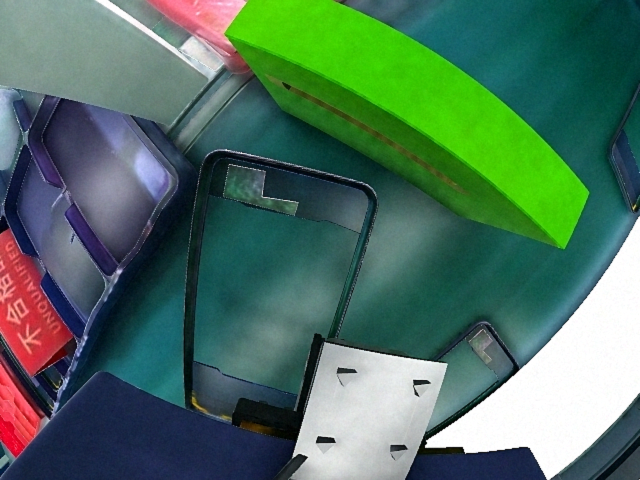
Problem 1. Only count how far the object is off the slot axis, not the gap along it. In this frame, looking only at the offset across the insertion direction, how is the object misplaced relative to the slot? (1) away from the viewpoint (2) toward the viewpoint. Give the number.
1
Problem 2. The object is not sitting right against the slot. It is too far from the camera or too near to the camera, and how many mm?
Too far from the camera, by 10 mm.
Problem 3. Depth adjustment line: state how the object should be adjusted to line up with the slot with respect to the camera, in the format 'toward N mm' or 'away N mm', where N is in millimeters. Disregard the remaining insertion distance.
toward 10 mm
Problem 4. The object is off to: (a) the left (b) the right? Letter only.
a
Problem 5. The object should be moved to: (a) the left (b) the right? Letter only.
b
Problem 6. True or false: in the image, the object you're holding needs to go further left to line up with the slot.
False
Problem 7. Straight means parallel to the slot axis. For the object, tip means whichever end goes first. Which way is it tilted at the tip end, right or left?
left
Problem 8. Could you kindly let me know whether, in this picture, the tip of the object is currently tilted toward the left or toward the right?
The tip is tilted toward the left.
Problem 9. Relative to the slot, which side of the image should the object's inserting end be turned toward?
Right
